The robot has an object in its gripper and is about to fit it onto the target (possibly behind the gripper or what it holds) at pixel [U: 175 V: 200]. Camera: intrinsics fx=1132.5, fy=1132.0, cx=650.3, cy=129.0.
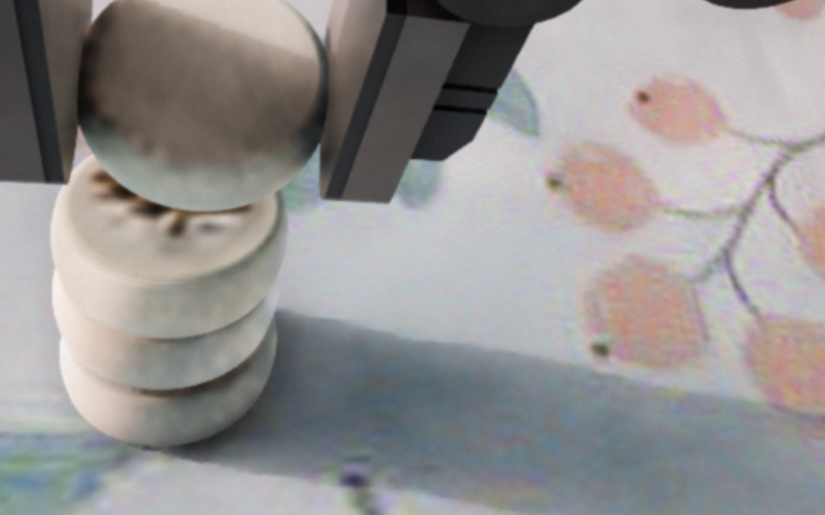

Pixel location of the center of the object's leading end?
(205,114)

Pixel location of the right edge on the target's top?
(288,205)

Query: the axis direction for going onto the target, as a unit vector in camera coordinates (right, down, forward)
[-0.30, 0.73, 0.61]

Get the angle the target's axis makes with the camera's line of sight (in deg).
44

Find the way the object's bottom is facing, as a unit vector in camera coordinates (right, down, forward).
[-0.36, 0.48, 0.80]

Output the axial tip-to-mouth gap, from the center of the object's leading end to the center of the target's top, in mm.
11.4

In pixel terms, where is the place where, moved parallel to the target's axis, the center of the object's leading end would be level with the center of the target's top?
(199,188)

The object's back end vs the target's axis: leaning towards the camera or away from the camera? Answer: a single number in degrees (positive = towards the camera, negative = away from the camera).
19

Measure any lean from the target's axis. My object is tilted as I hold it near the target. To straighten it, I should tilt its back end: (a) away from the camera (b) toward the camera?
a

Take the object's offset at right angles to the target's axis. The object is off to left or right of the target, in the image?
Right

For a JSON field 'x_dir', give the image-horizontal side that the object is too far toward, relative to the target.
right

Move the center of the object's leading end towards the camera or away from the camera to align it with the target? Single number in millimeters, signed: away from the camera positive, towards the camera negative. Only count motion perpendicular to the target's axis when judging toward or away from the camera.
-2.1

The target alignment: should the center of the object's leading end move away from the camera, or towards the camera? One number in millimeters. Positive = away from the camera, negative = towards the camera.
-2.1
